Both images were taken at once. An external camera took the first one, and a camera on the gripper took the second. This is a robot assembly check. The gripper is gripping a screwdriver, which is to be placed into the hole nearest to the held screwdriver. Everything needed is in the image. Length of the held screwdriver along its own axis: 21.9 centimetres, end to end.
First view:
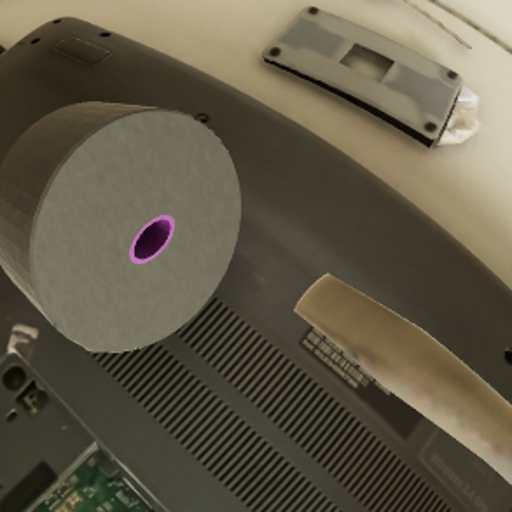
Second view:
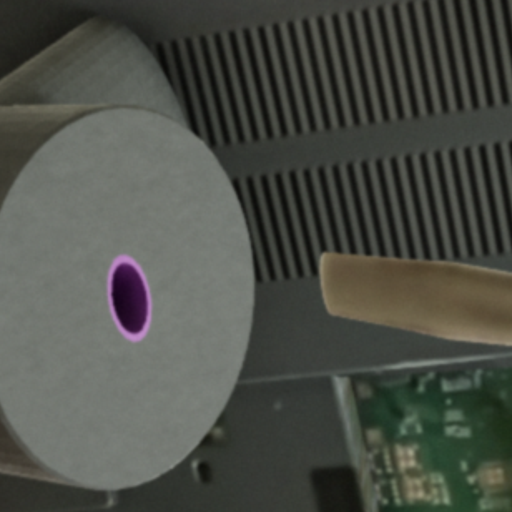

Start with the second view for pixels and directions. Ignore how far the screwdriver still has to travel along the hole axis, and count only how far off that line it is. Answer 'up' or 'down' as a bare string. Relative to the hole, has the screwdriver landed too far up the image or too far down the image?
up
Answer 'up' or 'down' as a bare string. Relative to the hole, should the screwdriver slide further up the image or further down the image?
down
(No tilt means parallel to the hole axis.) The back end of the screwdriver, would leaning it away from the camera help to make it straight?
No
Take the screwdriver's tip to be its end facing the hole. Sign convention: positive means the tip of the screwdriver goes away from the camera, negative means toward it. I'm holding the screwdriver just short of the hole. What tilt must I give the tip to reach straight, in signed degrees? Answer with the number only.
4
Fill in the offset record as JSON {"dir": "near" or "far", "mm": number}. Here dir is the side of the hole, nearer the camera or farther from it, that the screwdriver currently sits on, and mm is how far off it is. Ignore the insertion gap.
{"dir": "near", "mm": 2.4}
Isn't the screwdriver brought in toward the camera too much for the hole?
Yes
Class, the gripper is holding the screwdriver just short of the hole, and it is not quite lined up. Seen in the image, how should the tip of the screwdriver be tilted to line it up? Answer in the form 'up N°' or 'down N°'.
down 3°
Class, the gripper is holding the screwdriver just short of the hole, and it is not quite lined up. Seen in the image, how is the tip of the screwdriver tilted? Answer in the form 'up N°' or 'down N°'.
up 3°
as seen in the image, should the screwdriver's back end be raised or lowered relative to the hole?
it should be raised.
